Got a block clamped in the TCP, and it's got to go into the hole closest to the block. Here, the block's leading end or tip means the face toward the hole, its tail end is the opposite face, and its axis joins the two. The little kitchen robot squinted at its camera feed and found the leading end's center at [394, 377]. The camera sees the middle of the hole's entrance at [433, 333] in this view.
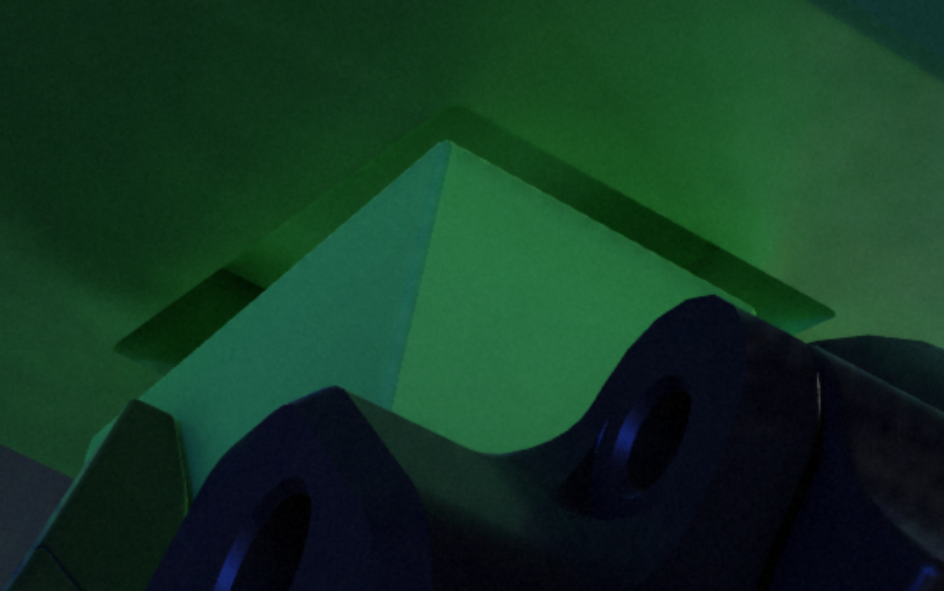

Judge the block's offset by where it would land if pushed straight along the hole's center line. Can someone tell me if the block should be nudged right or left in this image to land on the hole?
It should be nudged right.

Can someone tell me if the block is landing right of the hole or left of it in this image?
It's landing left of it.
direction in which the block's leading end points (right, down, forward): [0.21, -0.81, 0.55]
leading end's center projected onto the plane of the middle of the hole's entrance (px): [411, 325]

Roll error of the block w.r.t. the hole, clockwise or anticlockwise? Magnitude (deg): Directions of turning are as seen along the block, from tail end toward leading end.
clockwise, 1°

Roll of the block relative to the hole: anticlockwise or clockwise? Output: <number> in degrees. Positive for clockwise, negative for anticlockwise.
1
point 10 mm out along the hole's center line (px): [400, 439]

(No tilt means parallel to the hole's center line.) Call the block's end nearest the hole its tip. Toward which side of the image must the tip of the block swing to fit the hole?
Right

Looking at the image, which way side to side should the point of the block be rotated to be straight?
Right

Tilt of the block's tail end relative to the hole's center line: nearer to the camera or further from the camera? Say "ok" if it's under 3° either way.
nearer

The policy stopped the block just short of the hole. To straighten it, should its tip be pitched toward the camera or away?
Its tip should be pitched toward the camera.
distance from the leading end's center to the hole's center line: 2.0 mm
